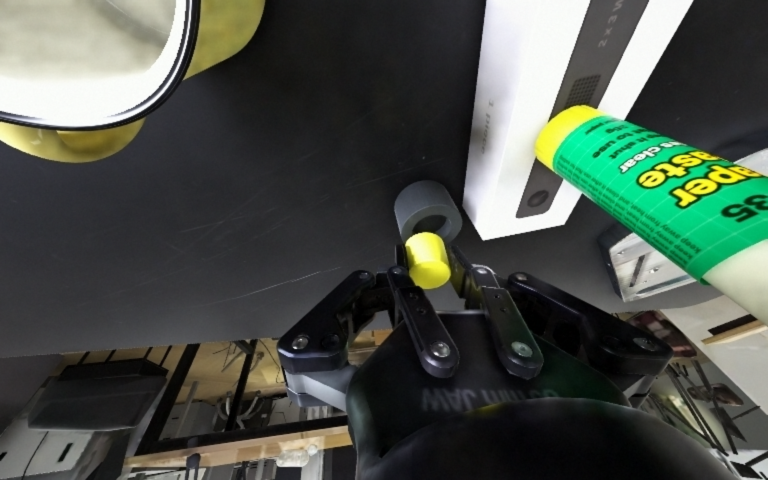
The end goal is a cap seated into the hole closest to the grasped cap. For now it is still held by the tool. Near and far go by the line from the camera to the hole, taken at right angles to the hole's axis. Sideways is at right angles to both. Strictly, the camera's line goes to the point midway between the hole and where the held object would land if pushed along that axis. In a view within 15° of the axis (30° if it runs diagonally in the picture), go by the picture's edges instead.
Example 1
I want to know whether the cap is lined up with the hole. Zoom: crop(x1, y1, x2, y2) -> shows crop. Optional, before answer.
crop(380, 200, 480, 300)
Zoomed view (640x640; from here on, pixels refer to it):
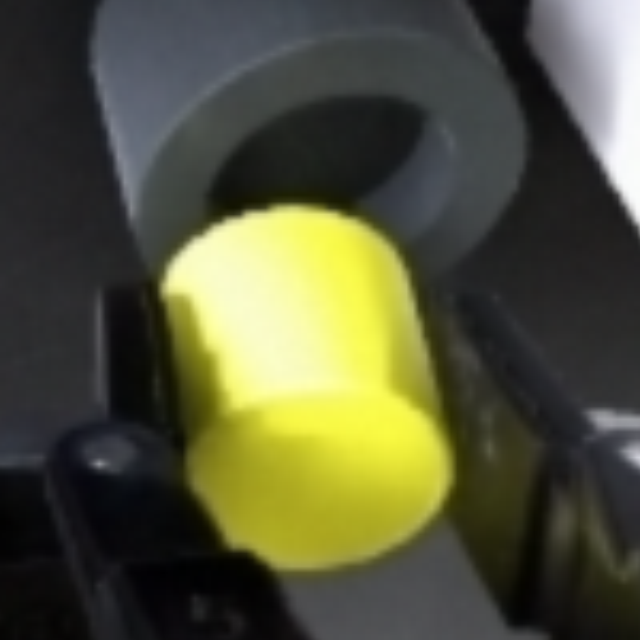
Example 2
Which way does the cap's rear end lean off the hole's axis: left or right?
left
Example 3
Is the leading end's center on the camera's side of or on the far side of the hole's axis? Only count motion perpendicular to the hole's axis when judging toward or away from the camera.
far side
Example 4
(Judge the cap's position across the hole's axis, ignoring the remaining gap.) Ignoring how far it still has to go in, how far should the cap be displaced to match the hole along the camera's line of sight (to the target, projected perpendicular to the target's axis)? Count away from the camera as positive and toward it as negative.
-4 mm
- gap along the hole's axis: 11 mm
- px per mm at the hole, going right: 8.3
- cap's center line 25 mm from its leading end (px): (309, 458)
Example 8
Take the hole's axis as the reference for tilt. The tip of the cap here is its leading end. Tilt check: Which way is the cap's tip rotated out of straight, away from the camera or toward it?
The tip is rotated 8° away from the camera.
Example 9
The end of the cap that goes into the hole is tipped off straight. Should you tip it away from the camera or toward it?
toward
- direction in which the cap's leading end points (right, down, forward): [0.02, -0.64, 0.77]
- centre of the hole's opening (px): (330, 193)
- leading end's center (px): (281, 304)
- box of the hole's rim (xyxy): [205, 93, 456, 282]
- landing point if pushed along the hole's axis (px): (261, 243)
